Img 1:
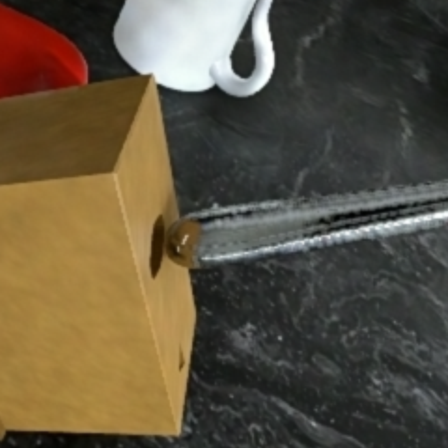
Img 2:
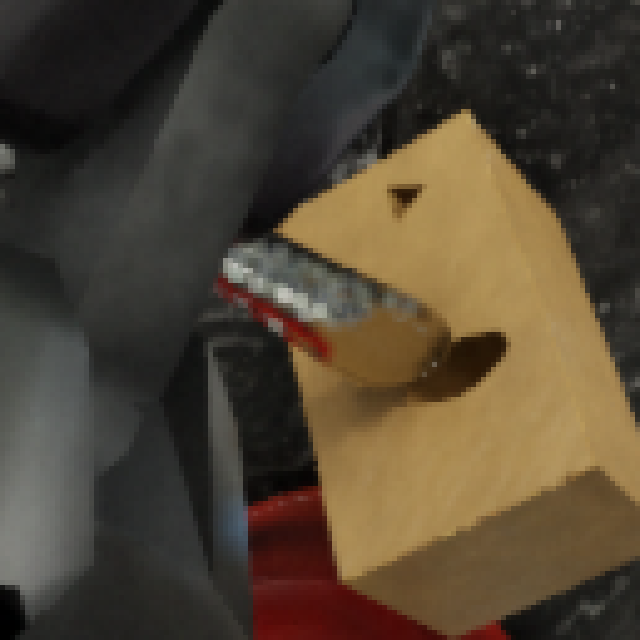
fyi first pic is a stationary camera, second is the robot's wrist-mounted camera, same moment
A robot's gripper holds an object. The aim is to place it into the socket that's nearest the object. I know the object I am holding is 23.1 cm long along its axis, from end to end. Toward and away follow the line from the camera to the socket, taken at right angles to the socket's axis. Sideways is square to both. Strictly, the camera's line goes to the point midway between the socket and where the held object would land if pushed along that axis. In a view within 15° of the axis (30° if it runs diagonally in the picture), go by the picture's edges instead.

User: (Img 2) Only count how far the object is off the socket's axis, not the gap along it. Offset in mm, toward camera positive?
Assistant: -6 mm

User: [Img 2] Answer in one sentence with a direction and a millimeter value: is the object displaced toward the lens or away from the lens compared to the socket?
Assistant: It is displaced 6 mm away from the lens.

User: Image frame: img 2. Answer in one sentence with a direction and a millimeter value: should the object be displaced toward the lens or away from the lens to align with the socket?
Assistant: It should be displaced 6 mm toward the lens.

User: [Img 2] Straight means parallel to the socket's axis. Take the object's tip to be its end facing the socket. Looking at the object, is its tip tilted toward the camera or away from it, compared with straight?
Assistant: toward

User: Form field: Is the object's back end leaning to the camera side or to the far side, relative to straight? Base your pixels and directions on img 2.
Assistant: The back end leans 2.2° to the far side.

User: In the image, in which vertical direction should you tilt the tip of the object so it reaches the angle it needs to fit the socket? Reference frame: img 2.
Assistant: Down

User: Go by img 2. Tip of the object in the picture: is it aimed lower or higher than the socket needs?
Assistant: higher
